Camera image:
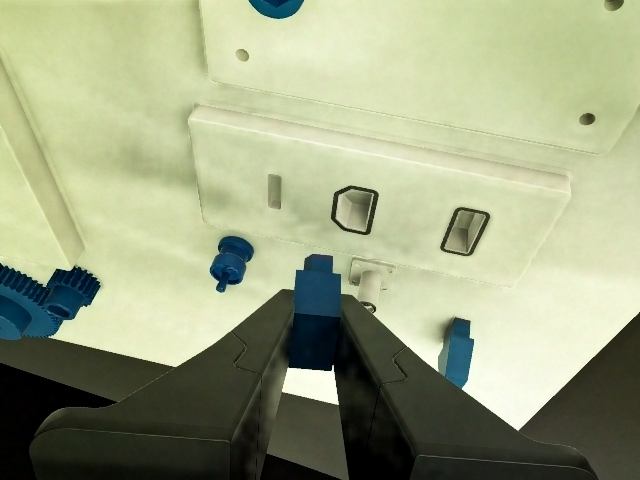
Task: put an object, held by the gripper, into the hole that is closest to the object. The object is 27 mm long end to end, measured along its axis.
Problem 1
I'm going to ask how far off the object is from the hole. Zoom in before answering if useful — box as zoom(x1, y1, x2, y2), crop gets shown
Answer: zoom(160, 110, 480, 430)
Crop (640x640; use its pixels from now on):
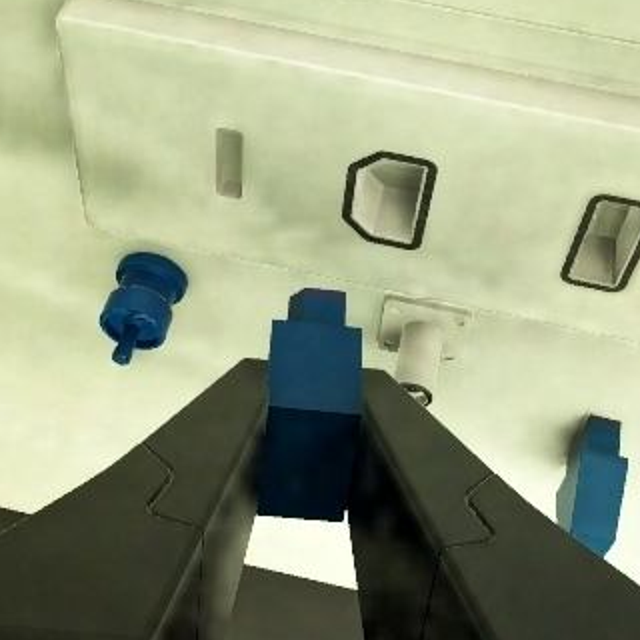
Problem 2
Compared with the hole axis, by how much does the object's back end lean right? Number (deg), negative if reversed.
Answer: 8
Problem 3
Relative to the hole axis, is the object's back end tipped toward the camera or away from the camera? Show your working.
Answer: If it were straight, the object would be seen about 56° from end-on
It's seen about 41° from end-on
Its back end leans 56 - 41 = 15° toward the camera, so its leading end points away from the camera
=> Toward
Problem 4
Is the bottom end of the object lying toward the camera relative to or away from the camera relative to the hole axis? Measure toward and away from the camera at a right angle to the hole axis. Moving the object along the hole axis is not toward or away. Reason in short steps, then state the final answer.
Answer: Leading end at (312, 331), hole at (387, 200)
Gap along the axis ≈ 30.6 mm
Pushed straight in, it lands at (351, 184)
Its miss has a component of 7.7 px toward the camera
Scale that way ≈ 4.06 px/mm
Offset = 7.7 / 4.06 = 1.9 mm
=> Toward
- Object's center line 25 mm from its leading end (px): (306, 458)
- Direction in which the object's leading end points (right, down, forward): [0.03, -0.61, 0.79]
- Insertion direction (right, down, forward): [0.21, -0.76, 0.62]
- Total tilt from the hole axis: 17°
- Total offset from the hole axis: 6.7 mm
